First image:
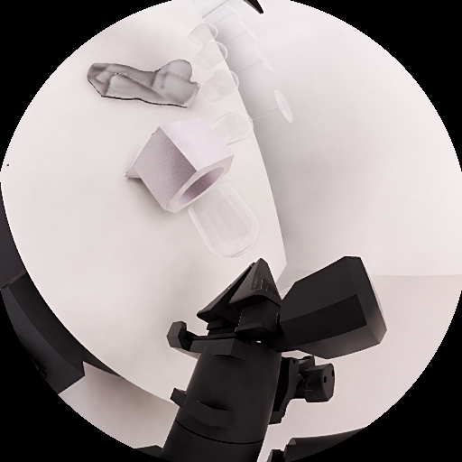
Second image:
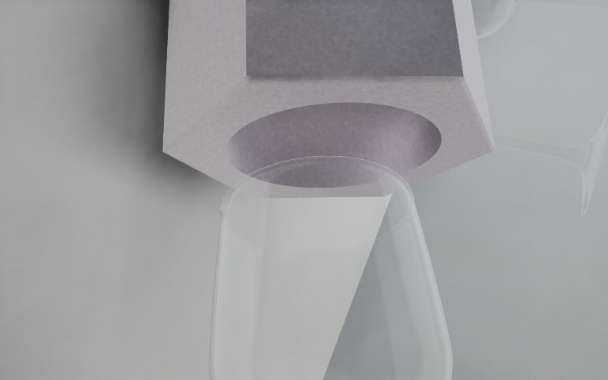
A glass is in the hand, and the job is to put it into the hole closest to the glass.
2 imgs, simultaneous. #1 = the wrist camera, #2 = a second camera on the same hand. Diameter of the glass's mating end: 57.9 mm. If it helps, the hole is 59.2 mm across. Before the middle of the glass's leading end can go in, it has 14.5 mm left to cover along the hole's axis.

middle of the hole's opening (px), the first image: (201, 186)
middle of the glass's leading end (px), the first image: (210, 198)
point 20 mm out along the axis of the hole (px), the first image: (213, 201)
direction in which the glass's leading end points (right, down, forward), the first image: [-0.54, -0.83, 0.12]
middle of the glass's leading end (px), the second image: (317, 211)
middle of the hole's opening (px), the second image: (333, 152)
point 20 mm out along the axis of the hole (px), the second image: (337, 221)
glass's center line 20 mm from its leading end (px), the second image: (321, 276)
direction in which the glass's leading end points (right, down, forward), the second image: [-0.05, -0.84, 0.54]
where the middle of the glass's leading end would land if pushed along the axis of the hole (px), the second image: (314, 163)
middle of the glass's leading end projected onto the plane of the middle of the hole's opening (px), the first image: (201, 188)

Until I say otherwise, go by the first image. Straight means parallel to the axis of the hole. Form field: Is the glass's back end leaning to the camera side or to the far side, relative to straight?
The back end leans 12° to the camera side.

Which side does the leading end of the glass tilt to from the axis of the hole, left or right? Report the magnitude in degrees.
6° right

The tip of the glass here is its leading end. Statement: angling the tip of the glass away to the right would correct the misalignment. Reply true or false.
false

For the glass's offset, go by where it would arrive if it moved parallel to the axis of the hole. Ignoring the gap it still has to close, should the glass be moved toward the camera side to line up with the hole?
Yes

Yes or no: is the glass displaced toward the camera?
No
